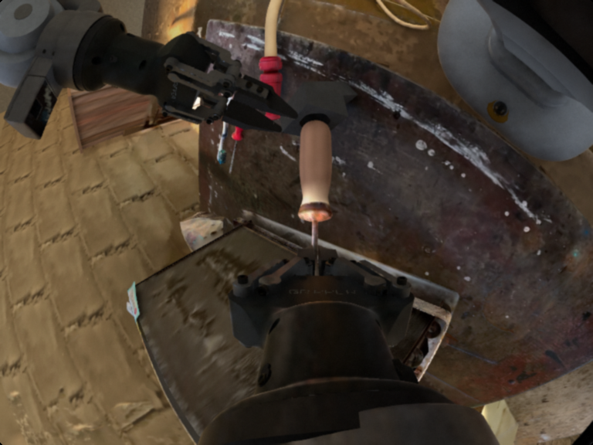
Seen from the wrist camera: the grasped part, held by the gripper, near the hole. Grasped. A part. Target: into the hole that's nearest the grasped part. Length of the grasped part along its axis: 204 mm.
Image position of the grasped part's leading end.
x=315, y=125
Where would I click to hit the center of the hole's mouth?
x=314, y=122
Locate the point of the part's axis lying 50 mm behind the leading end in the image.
x=316, y=166
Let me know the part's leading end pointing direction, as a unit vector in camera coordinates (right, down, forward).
[0.02, -0.97, 0.22]
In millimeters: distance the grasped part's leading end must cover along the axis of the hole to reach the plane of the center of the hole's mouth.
3.8 mm
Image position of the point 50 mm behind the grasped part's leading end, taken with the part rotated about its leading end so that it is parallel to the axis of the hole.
x=322, y=166
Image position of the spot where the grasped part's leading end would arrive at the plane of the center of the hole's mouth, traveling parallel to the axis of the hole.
x=315, y=122
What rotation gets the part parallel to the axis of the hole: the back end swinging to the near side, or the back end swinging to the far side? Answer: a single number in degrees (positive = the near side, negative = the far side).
-1
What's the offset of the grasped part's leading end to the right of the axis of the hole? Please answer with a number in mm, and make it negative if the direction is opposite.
+0.2
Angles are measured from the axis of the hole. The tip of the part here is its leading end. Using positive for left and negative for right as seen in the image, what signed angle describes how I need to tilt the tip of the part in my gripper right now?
7°
